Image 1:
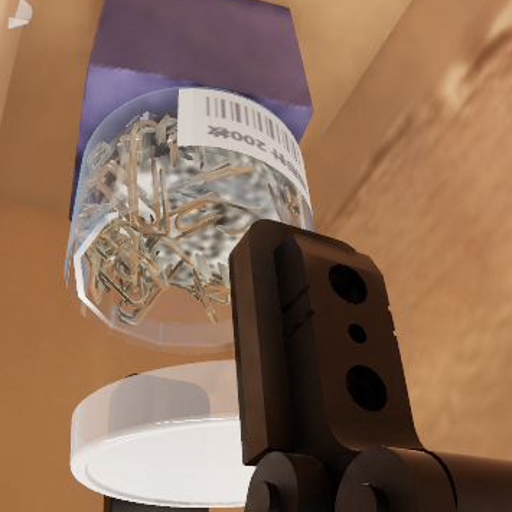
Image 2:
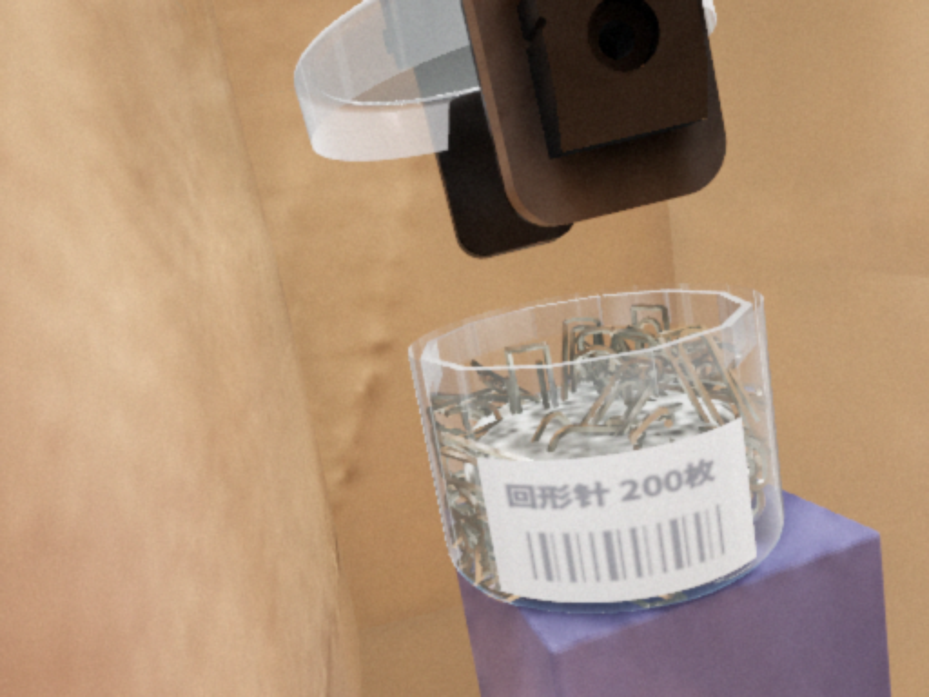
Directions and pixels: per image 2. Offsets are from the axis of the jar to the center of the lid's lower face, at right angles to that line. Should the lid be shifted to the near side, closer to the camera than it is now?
No
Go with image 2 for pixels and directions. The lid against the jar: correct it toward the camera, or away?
away
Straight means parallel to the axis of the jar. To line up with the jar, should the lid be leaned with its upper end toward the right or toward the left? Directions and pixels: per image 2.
Its upper end should be leaned toward the right.
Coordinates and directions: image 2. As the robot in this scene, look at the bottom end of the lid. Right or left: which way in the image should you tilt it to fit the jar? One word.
left
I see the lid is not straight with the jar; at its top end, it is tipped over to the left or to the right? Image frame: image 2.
It is tipped to the left.
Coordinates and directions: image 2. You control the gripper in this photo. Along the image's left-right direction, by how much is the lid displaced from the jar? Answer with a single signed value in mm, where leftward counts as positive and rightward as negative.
+5.2 mm
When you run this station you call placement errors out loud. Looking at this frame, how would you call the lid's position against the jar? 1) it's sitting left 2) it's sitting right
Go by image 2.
1
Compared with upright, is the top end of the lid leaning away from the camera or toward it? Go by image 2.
away
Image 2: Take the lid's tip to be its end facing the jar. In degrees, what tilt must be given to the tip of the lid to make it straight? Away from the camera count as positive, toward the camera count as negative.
+6°
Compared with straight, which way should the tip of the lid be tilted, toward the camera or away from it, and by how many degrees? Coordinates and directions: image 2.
Away from the camera, 6°
